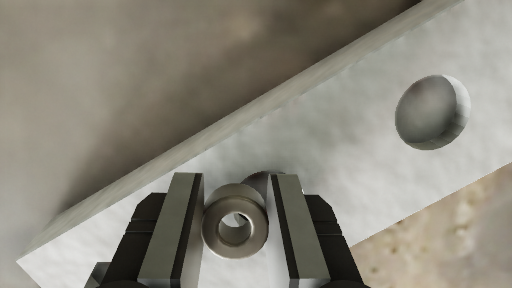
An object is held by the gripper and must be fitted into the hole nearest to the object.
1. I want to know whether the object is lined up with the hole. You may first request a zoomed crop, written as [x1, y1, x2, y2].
[110, 28, 370, 288]
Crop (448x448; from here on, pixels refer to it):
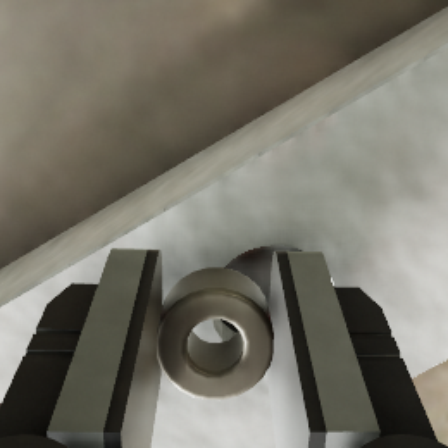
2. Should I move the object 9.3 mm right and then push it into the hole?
No. Tilt the object's tail end 6° farther from the camera, pivoting on its leading end. Then make that move, and push it straight in.
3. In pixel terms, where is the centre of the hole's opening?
[273, 304]
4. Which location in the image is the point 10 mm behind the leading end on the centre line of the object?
[215, 345]
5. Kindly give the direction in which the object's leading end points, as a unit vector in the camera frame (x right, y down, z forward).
[-0.05, -0.21, 0.98]
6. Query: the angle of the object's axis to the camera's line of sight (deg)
22
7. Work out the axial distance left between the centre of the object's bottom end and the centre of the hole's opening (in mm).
2.1
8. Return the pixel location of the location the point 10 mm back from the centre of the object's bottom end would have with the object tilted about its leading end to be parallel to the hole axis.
[216, 351]
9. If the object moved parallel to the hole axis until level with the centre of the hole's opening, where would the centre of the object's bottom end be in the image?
[215, 311]
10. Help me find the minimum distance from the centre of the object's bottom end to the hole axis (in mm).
9.3
